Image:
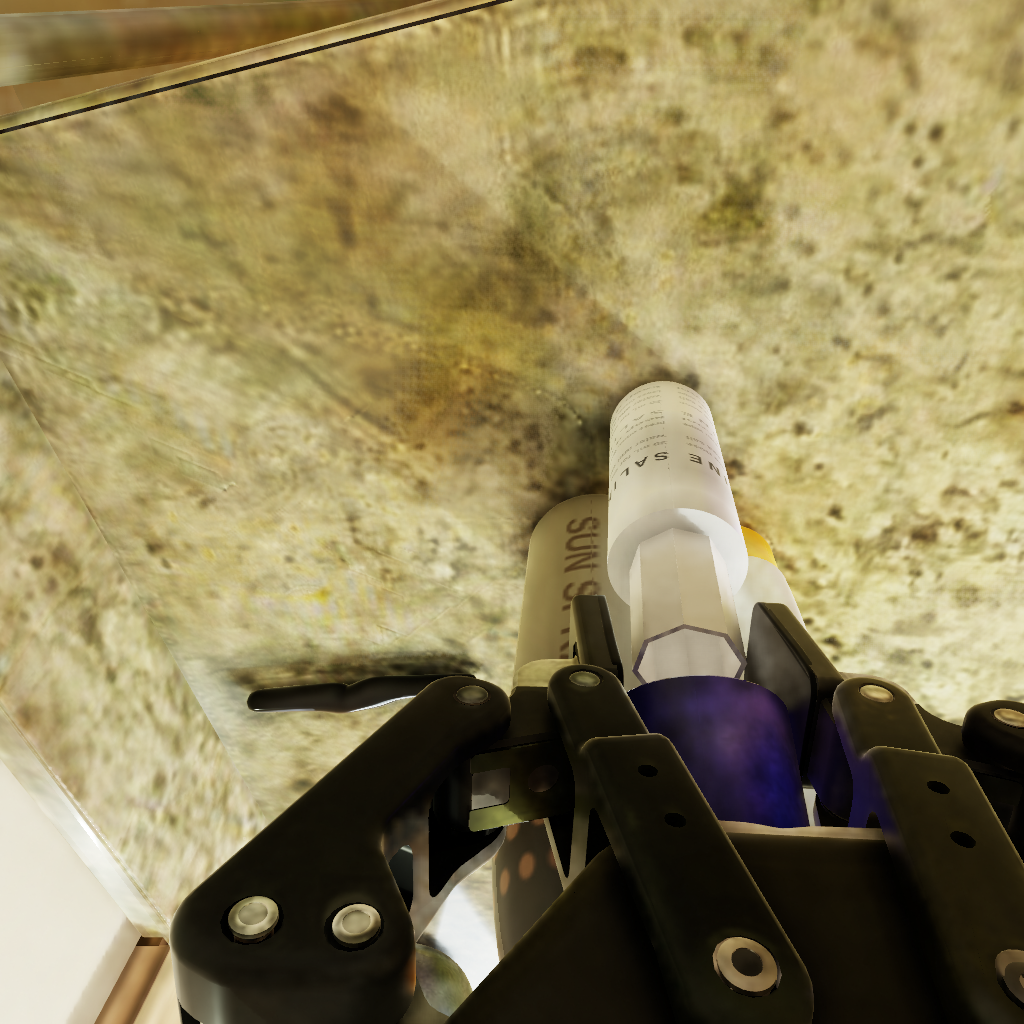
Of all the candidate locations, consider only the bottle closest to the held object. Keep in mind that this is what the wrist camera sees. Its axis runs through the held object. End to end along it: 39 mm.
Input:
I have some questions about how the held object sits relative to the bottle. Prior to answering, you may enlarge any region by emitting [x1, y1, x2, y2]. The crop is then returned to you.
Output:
[550, 570, 800, 820]
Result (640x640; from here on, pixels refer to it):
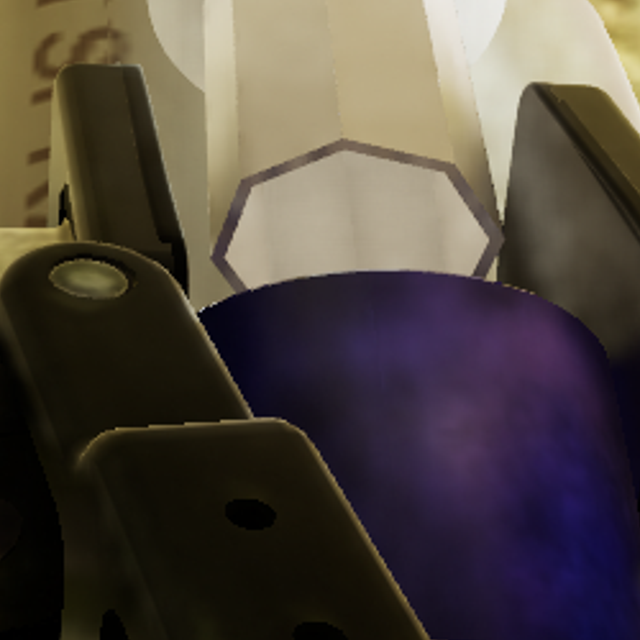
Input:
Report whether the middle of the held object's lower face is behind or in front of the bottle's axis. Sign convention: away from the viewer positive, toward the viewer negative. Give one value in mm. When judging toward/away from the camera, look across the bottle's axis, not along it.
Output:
0.4
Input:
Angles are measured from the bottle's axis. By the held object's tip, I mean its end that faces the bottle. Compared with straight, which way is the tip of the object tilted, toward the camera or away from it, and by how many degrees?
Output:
Toward the camera, 15.5°
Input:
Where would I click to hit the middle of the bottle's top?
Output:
[354, 249]
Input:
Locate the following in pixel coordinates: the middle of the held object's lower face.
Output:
[368, 384]
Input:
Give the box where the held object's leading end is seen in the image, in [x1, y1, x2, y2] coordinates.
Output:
[136, 265, 607, 485]
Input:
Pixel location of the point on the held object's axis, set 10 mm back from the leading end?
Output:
[382, 511]
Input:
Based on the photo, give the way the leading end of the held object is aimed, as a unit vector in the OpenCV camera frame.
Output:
[0.06, -0.73, 0.68]
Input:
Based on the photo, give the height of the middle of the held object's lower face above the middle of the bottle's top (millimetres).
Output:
14.4 mm
